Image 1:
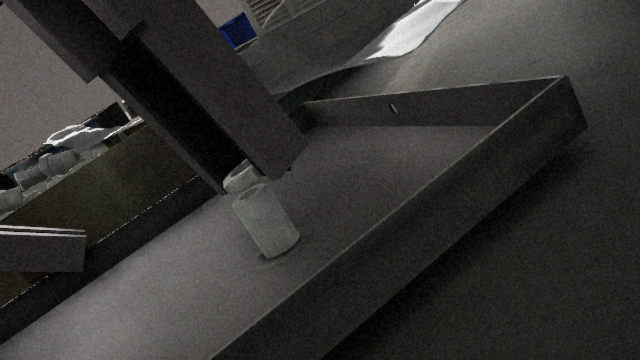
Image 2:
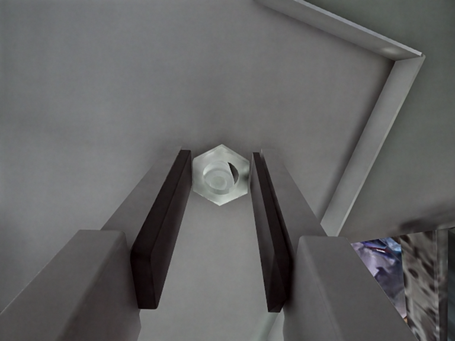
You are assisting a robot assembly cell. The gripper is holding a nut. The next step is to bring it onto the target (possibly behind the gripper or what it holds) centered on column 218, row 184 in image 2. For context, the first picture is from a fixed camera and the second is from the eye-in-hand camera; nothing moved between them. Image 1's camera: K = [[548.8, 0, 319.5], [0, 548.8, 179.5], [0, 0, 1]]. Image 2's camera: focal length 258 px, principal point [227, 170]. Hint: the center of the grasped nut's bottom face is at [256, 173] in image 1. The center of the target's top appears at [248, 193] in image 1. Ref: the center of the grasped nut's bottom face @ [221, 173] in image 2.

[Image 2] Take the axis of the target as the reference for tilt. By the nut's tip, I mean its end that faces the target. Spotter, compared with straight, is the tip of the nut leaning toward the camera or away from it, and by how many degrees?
Toward the camera, 3°

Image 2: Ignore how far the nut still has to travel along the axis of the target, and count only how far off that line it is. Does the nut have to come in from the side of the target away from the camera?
No

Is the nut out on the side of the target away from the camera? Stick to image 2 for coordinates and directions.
No

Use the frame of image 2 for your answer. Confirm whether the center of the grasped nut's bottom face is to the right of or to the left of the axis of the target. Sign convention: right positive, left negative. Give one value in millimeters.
2

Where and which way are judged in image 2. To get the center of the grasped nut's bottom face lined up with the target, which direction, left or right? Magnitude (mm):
left, 2 mm

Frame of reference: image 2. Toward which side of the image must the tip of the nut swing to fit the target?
Left

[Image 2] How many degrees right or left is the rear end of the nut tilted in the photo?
7° left.
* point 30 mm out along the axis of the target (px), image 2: [225, 229]
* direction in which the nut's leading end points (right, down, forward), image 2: [0.02, -0.35, 0.93]
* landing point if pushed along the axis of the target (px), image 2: [220, 170]
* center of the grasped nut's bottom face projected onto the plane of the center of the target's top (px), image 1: [262, 183]

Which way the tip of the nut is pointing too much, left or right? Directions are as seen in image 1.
It points too much to the right.

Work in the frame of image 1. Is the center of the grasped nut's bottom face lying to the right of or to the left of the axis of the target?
right

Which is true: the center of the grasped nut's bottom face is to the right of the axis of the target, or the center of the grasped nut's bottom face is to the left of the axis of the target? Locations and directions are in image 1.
right
